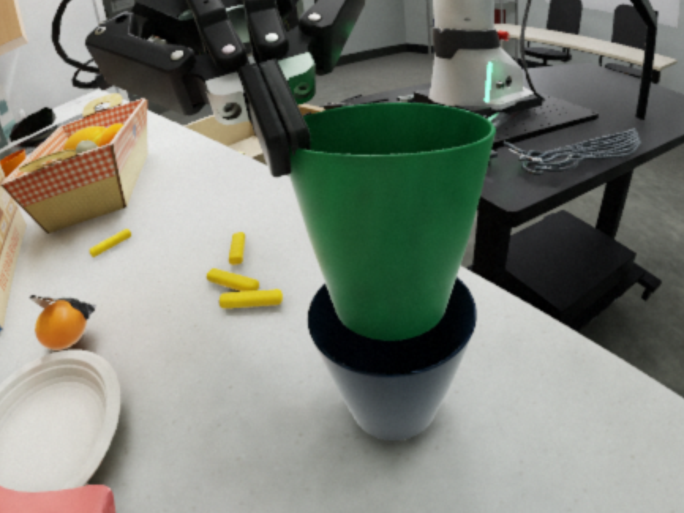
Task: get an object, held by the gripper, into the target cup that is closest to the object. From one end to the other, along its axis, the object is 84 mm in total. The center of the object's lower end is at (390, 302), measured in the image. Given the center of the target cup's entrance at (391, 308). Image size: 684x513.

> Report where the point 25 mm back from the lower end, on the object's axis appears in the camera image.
(389, 257)
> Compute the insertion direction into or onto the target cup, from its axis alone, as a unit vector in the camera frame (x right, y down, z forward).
[0.10, 0.78, 0.62]
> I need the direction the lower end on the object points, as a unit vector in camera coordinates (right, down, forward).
[0.08, 0.83, 0.56]
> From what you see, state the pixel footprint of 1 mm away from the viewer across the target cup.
1.5
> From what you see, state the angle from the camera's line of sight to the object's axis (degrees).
51
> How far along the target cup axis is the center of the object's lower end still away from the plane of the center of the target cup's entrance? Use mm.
3 mm
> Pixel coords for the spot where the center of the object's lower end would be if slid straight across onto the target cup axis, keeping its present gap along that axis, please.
(391, 303)
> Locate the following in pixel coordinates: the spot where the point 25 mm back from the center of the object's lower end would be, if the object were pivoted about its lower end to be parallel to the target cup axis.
(388, 259)
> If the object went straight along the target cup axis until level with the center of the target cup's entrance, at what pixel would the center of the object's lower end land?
(390, 307)
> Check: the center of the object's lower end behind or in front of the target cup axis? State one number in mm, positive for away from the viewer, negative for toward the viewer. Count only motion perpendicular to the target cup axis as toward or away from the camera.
0
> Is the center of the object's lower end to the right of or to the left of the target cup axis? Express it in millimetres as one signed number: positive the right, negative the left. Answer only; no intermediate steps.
-1
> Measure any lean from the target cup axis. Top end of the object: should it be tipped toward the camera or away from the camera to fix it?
toward
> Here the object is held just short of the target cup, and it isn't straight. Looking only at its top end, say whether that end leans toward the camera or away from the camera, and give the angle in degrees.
Away from the camera, 5°
